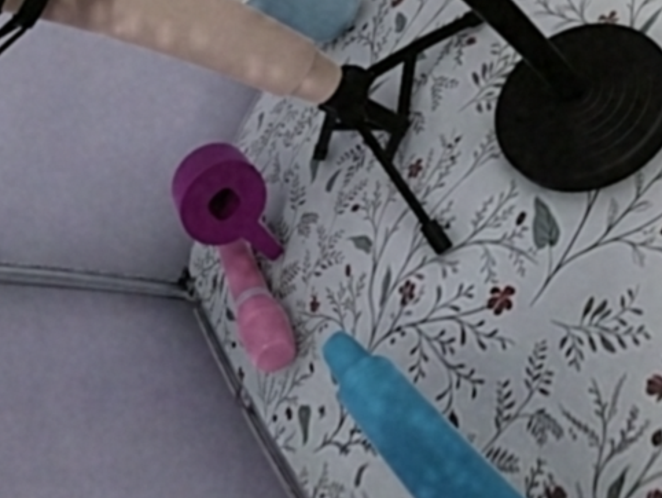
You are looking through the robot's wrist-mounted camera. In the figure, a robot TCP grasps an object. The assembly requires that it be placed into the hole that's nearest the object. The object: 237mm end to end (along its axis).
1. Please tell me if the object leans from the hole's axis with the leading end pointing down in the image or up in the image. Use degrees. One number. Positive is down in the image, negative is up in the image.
7
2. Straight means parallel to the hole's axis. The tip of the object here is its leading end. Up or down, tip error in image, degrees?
Down 7°
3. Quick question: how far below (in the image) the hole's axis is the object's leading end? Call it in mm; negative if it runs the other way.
-4.3
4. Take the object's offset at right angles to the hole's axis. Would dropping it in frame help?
Yes
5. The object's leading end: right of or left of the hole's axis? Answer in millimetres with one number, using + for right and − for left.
8.4
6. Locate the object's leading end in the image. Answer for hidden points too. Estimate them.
[335, 343]
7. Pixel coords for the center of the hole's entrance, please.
[224, 204]
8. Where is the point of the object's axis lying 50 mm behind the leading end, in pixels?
[381, 399]
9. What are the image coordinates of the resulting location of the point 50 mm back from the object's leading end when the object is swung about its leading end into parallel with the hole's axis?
[384, 406]
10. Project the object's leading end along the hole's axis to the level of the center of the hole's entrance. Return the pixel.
[231, 194]
